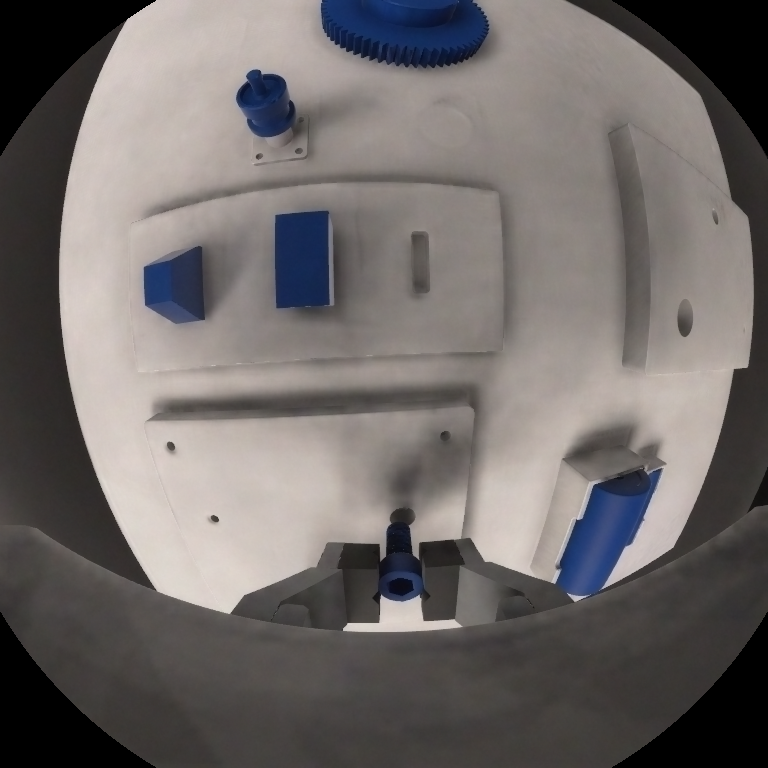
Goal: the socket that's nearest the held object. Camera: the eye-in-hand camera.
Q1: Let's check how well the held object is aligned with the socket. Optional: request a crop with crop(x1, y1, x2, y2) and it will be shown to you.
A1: crop(340, 480, 460, 600)
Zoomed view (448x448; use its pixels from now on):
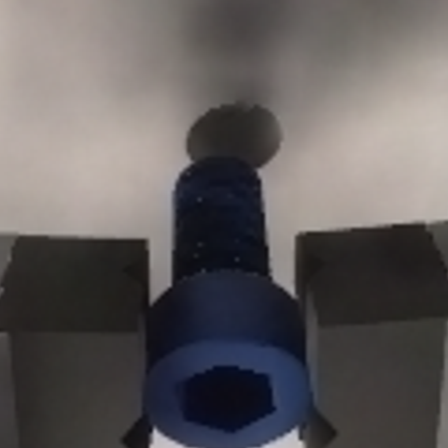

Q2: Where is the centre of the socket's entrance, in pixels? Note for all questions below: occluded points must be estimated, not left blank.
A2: [234, 141]

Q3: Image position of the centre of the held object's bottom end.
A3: [217, 188]

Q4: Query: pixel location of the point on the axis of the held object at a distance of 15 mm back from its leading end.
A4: [222, 290]

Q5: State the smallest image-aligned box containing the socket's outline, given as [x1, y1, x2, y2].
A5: [187, 103, 282, 176]

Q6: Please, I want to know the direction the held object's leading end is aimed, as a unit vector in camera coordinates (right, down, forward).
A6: [0.02, -0.12, 0.99]

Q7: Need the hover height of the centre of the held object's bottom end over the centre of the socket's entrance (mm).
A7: 3.7 mm

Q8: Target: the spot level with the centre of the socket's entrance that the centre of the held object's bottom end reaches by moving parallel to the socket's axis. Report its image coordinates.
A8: [212, 162]

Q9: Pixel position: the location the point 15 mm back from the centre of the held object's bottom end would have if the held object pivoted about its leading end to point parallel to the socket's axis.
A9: [242, 306]

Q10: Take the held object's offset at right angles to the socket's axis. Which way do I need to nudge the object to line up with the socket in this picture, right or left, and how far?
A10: Right, 2.5 mm

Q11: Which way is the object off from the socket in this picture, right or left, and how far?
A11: Left, 2.5 mm

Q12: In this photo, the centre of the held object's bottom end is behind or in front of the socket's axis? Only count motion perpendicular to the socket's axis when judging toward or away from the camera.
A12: behind

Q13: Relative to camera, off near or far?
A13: Far

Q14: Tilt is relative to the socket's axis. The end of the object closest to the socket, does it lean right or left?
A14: It leans right.

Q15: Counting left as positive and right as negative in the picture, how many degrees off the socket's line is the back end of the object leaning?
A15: 5°

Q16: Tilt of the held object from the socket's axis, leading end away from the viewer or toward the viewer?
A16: away

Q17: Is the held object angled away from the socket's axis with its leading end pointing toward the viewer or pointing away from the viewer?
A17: away
